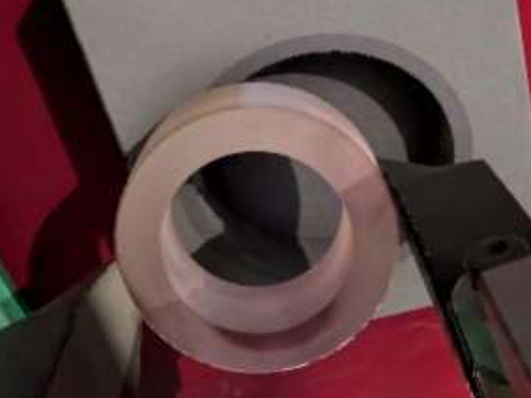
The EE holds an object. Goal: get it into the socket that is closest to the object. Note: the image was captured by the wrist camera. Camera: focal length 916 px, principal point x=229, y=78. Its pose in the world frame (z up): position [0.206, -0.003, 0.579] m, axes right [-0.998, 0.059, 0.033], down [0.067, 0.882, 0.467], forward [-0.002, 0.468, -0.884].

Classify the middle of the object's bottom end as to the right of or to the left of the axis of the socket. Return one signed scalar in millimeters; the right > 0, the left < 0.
-12

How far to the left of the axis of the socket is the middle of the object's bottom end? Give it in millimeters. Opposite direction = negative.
12

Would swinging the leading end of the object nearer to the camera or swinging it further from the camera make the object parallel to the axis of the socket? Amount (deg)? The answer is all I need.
nearer, 17 degrees

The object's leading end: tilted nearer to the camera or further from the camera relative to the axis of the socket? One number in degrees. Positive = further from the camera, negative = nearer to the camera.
17

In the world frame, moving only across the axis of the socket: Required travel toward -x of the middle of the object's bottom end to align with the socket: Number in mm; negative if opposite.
12

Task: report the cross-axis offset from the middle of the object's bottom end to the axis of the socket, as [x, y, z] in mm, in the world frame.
[-12.4, -0.2, 0.0]

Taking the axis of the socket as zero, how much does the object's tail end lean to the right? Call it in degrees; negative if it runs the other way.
-1

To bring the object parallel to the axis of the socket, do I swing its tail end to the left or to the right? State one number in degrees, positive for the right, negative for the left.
1

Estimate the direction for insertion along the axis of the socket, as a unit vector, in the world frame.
[0.00, 0.00, -1.00]

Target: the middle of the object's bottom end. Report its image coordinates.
x=256, y=206

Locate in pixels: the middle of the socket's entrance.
x=324, y=168

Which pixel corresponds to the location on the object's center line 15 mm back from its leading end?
x=256, y=239

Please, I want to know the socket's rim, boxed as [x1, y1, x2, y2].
[193, 51, 454, 270]

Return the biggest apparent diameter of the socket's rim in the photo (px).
262 px

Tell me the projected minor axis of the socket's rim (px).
217 px

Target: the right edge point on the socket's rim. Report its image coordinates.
x=454, y=148

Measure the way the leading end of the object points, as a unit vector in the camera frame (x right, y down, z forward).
[0.03, -0.20, 0.98]

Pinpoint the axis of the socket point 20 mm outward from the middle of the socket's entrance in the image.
x=340, y=240

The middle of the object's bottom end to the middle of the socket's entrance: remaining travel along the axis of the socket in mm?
10 mm

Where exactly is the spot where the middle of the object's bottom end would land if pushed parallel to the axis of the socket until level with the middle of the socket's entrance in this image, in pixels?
x=253, y=174

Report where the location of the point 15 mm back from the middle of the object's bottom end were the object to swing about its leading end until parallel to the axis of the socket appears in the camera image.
x=262, y=265
